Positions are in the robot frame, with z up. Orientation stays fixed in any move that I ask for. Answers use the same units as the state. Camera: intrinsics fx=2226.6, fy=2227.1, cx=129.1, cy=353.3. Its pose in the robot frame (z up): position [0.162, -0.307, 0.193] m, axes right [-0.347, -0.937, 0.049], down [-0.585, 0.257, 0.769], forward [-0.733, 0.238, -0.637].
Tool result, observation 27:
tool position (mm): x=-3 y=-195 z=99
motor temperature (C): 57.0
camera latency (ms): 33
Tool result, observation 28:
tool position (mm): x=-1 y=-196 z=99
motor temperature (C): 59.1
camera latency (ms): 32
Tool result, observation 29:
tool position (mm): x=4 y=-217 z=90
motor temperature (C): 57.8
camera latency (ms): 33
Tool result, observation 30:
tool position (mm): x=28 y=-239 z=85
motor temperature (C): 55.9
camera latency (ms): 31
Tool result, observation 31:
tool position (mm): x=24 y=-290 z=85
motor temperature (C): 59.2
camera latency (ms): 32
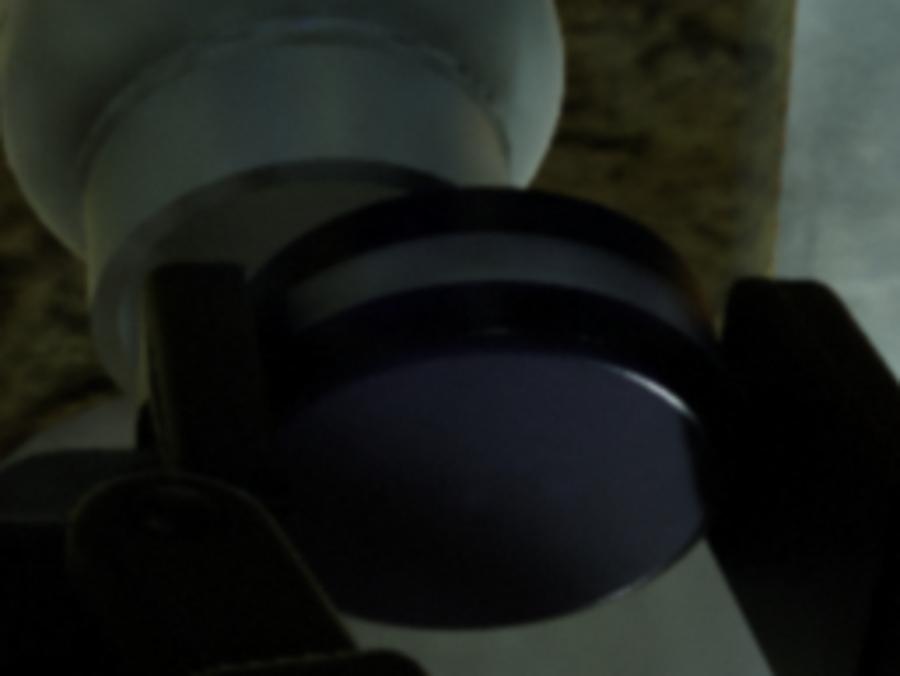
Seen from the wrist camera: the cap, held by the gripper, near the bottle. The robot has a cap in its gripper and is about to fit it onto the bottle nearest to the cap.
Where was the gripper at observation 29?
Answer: x=4 y=-217 z=90
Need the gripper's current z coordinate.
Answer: 85
